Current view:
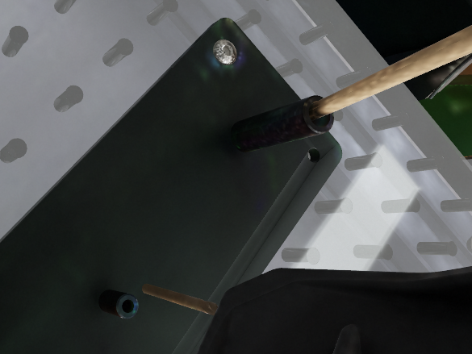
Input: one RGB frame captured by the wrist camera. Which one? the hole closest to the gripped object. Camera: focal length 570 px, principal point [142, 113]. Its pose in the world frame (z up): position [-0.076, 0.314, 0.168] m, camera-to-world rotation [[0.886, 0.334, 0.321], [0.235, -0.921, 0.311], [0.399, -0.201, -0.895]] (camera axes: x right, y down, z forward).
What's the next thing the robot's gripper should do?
Swing the gripped object's rear end 3 degrees toward the top of the picture, pivoting on its leading end. Move the gripped object 5.2 mm toward the bottom of the picture and 3.0 mm further from the camera. Then slide it straight in.

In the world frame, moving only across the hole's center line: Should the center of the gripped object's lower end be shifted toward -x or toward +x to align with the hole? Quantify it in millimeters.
+x, 3.1 mm

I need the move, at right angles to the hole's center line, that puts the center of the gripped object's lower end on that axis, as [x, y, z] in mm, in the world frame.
[3.1, -5.1, 0.0]

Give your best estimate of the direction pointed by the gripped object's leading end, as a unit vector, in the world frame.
[-0.02, 0.05, -1.00]
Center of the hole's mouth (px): [127, 306]
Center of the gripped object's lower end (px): [145, 288]
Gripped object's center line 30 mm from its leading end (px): [208, 307]
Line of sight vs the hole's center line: 23 degrees
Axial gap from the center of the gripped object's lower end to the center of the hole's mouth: 15.7 mm
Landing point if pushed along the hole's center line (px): [122, 284]
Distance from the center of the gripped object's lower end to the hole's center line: 6.0 mm
